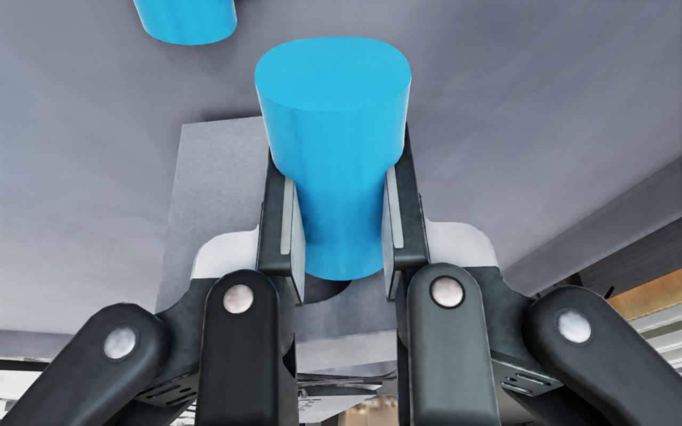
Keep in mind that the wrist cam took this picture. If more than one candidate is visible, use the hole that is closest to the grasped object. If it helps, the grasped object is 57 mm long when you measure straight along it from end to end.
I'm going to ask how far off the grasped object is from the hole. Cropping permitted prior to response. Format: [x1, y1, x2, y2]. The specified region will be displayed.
[210, 30, 560, 380]
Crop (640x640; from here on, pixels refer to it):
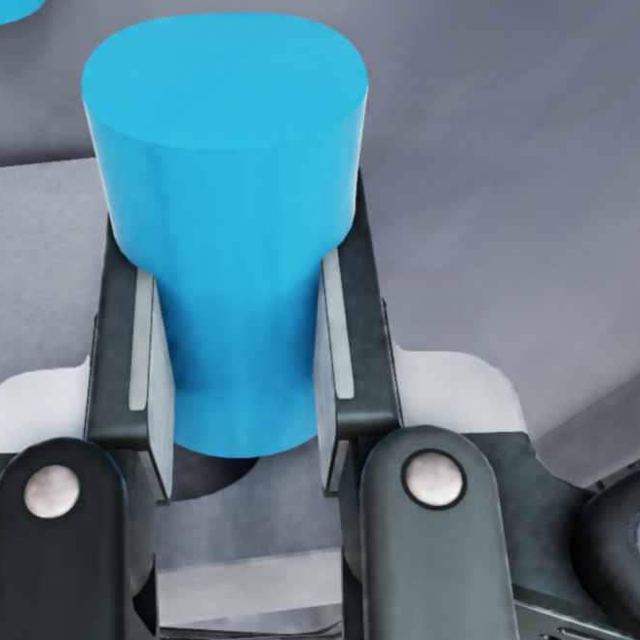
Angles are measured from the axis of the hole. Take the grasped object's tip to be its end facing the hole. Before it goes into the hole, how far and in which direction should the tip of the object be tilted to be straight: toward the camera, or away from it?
4° away from the camera
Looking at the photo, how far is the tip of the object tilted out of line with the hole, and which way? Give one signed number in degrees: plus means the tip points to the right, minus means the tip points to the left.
-2°
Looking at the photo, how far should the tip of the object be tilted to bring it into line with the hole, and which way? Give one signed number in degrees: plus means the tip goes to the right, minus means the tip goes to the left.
2°
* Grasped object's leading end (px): x=243, y=390
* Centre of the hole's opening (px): x=176, y=433
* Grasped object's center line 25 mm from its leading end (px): x=242, y=289
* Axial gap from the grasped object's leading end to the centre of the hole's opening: 12 mm
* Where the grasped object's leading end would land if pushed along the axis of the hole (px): x=245, y=423
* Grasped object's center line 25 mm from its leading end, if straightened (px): x=237, y=300
